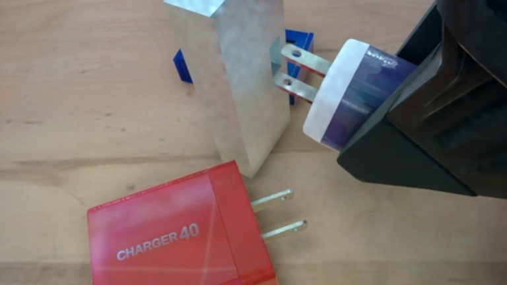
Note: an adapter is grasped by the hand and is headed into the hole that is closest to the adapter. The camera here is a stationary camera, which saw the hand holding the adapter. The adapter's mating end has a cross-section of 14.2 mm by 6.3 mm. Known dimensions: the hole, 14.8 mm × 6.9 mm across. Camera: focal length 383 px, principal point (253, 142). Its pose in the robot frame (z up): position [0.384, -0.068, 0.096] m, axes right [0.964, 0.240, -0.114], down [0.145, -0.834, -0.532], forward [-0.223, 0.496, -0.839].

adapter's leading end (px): (278, 64)
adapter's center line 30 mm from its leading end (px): (363, 104)
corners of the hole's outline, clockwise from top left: (279, 34), (281, 65), (272, 78), (269, 48)
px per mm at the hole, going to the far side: 1.1
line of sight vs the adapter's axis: 79°
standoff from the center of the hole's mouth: 4.2 mm
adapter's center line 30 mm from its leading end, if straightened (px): (365, 95)
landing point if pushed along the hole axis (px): (267, 60)
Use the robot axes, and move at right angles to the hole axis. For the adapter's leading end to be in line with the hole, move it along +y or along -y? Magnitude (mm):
+y, 5.0 mm
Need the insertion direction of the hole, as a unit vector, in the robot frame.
[-0.95, 0.30, 0.00]
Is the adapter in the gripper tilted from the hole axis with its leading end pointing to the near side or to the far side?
near side
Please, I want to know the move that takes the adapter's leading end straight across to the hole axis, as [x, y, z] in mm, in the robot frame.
[1.6, 5.0, -3.6]
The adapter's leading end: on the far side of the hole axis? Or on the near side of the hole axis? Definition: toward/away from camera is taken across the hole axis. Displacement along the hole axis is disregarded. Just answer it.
near side
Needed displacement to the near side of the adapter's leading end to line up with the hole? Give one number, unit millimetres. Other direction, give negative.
-6.1
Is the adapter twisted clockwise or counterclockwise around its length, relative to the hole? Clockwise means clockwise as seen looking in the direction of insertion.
clockwise
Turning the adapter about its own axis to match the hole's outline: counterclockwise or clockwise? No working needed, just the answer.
counterclockwise
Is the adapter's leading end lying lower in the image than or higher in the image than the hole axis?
lower
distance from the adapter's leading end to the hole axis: 6.3 mm
